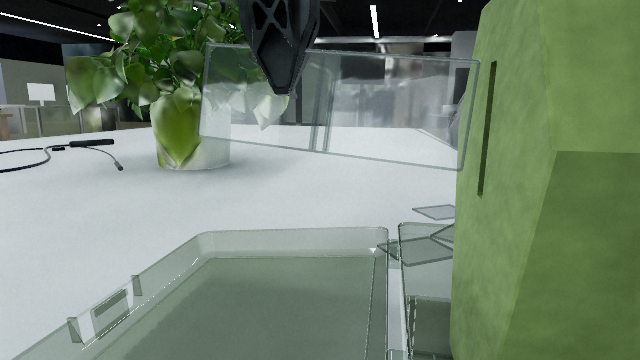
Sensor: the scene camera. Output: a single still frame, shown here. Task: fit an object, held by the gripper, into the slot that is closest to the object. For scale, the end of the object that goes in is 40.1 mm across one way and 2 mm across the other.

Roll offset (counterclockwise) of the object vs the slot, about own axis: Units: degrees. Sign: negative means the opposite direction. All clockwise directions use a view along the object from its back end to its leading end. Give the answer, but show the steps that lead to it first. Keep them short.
Across its leading end, its midline runs from [462, 172] to [480, 60]
Matched to the slot, that would run from [461, 171] to [482, 58]
So it's rolled about 8° counterclockwise
So: 8

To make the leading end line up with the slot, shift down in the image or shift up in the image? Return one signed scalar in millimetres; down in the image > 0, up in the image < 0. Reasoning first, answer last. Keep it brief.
Leading end at [471, 117], slot at [486, 131]
Gap along the axis ≈ 3.3 mm
Pushed straight in, it lands at [481, 117]
Its miss has a component of 14.6 px up in the image
Scale that way ≈ 2.93 px/mm
Offset = 14.6 / 2.93 = 5.0 mm
So: 5.0

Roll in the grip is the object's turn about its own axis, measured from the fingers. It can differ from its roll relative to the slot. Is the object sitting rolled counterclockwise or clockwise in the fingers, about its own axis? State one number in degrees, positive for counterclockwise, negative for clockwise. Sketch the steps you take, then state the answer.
Across its leading end, its midline runs from [462, 172] to [480, 60]
Square in the fingers, that would run from [461, 171] to [482, 58]
So it's rolled about 8° counterclockwise
So: 8

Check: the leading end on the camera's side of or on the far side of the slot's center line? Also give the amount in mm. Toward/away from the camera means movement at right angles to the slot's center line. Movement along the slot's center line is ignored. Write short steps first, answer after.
Leading end at [471, 117], slot at [486, 131]
Gap along the axis ≈ 3.3 mm
Pushed straight in, it lands at [481, 117]
Its miss has a component of 6.7 px away from the camera
Scale that way ≈ 0.74 px/mm
Offset = 6.7 / 0.74 = 9.1 mm
So: Far side, 9.1 mm

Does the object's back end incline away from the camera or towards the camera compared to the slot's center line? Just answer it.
Away

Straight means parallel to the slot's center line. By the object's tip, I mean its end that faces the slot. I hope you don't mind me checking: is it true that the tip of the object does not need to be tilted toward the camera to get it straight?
Yes

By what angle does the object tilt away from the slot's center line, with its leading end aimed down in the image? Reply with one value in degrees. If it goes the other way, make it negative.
5

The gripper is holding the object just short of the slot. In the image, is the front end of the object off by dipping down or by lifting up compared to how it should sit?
down

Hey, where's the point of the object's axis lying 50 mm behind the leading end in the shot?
[336, 103]

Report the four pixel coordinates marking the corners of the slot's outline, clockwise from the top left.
[491, 62], [497, 60], [482, 199], [477, 194]

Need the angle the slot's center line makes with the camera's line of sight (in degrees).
76 deg

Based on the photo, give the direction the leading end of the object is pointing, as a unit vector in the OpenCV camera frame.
[0.96, 0.15, -0.23]

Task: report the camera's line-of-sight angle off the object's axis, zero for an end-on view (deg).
82 deg
